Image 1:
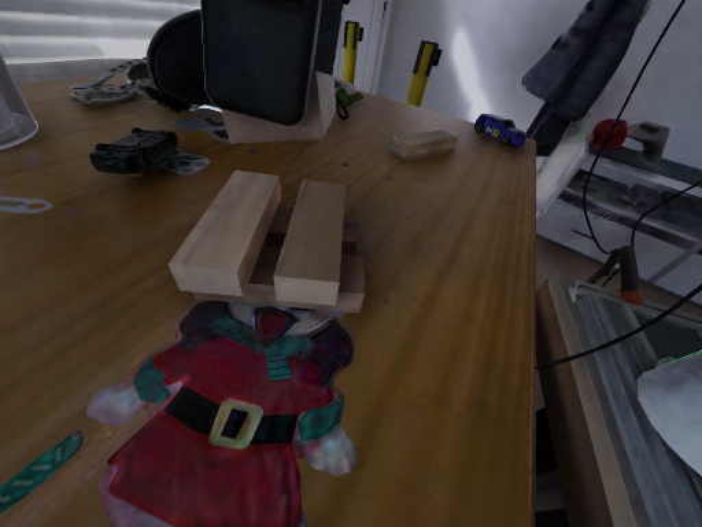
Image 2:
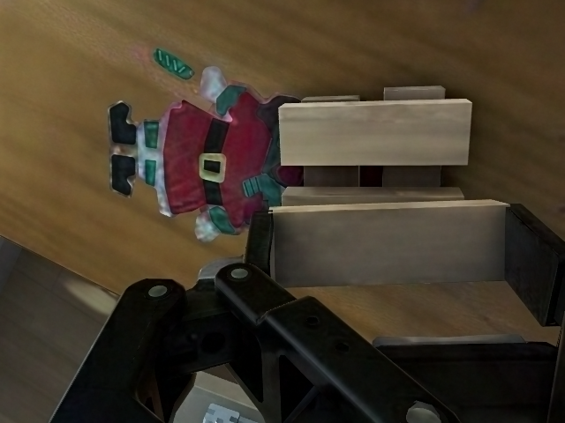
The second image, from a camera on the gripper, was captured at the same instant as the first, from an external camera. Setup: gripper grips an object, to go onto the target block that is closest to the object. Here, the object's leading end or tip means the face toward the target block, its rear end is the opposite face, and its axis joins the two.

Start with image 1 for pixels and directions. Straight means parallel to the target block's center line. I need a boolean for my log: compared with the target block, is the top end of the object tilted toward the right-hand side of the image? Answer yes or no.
no
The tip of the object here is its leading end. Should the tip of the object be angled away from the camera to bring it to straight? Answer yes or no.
yes
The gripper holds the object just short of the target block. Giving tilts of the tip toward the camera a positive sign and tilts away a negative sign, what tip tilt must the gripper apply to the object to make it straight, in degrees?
-12°
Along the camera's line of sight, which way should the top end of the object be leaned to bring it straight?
Toward the camera
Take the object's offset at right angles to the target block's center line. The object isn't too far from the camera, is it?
Yes, it is.
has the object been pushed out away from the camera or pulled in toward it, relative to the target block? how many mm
pushed out away from the camera, 5 mm
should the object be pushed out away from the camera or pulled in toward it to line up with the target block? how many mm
pulled in toward the camera, 5 mm
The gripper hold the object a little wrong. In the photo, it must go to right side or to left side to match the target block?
Right side
